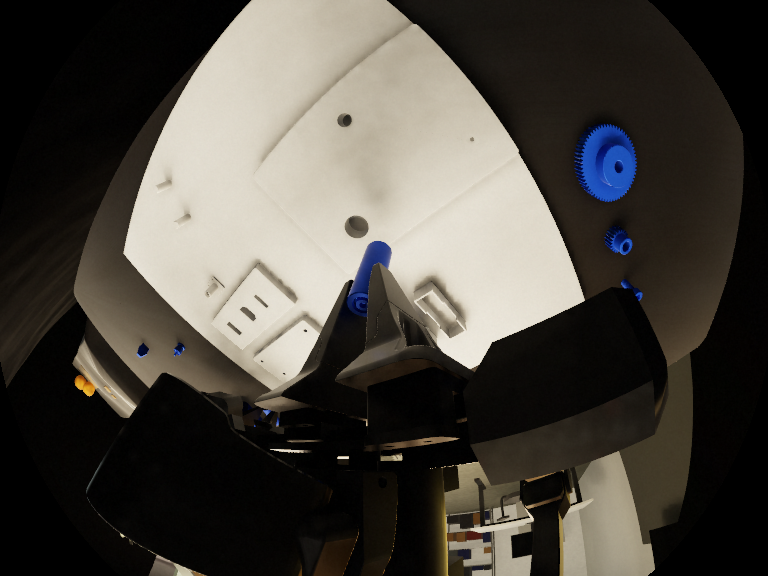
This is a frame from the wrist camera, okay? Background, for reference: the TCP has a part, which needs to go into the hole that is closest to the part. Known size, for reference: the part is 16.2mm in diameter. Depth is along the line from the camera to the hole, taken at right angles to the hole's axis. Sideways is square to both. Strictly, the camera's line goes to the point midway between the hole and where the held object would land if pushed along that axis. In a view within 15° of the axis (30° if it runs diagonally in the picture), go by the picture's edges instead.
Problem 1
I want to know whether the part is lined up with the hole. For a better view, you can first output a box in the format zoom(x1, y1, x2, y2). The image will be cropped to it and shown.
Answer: zoom(320, 200, 470, 350)
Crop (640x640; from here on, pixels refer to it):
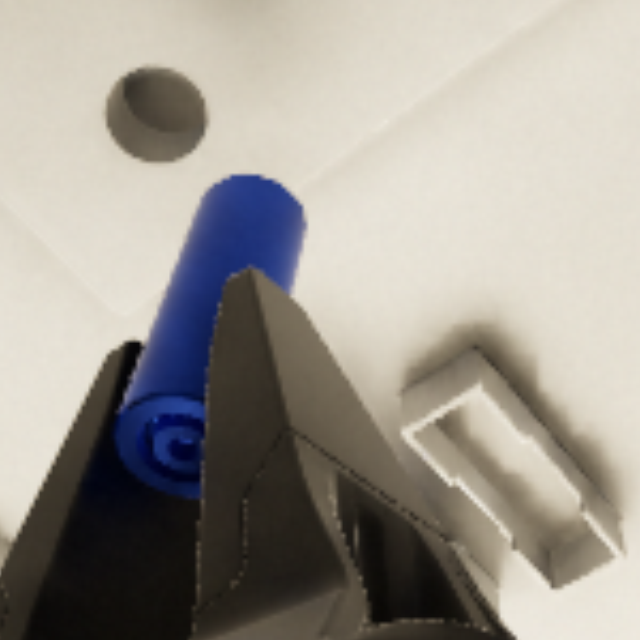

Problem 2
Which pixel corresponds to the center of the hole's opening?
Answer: (155, 115)

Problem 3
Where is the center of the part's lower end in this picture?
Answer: (251, 221)

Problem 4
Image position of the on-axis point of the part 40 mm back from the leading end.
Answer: (197, 399)

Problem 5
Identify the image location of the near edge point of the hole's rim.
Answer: (172, 69)

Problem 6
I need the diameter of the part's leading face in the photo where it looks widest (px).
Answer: 112 px

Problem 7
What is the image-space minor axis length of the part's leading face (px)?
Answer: 93 px

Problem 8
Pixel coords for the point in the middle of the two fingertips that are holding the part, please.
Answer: (204, 332)

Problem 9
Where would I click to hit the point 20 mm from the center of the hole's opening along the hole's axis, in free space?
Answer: (130, 164)

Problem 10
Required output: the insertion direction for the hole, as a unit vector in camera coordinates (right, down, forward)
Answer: [0.10, -0.55, 0.83]

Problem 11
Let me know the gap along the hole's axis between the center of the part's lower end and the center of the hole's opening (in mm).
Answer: 23 mm

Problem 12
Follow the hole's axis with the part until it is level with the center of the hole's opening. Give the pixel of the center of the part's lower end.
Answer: (267, 160)

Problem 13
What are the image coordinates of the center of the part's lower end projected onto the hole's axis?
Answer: (126, 171)

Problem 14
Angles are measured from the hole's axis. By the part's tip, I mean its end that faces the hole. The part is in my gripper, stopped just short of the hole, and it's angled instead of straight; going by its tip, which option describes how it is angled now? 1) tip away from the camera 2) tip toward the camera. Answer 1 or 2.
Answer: 2
